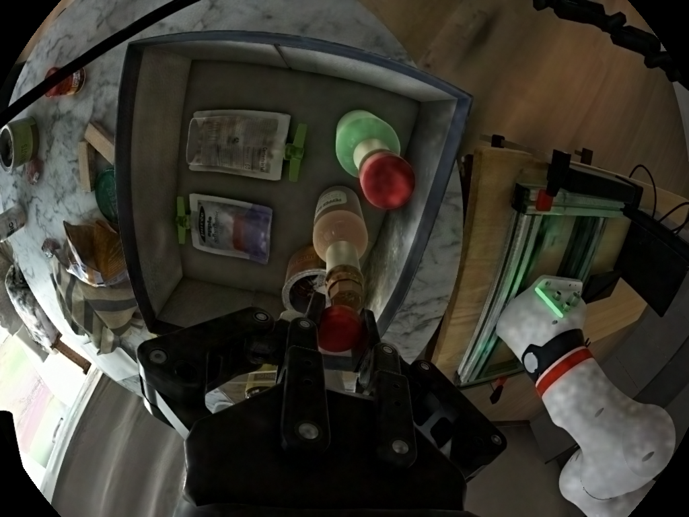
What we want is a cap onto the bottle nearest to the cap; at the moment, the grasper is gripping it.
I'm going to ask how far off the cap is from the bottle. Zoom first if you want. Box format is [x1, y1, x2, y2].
[280, 250, 390, 360]
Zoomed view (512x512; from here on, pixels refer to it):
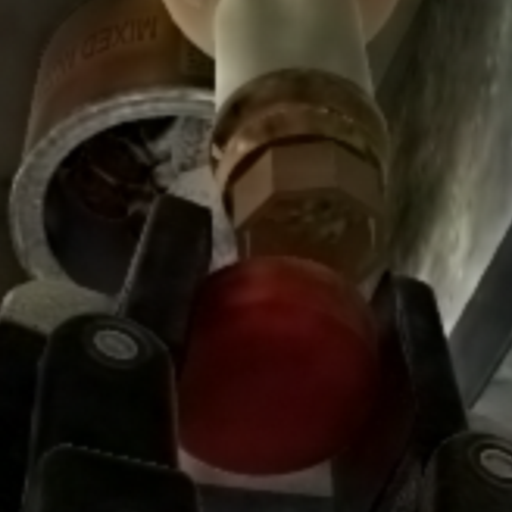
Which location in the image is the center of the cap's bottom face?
(270,341)
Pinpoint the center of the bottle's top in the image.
(312,246)
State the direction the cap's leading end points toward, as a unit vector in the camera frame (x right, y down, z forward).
[-0.05, -0.27, 0.96]
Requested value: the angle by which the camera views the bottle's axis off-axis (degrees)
41°
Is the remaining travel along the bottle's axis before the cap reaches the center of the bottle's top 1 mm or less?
No
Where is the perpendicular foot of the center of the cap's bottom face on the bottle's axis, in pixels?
(320,336)
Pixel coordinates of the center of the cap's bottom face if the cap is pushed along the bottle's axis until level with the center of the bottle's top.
(265,250)
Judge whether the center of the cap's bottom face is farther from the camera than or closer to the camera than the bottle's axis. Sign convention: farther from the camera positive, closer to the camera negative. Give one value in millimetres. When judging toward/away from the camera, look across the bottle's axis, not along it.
0.2
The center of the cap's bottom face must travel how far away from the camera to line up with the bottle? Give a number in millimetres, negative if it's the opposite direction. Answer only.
-0.2
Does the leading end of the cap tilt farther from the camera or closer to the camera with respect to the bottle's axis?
Farther
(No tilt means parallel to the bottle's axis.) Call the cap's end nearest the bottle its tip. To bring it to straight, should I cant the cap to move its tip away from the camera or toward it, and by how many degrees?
Tip toward the camera, 16°
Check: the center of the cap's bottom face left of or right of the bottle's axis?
Left
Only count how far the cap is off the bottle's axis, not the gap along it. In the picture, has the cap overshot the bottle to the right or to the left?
It has overshot to the left.
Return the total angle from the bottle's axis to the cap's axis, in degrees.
16°
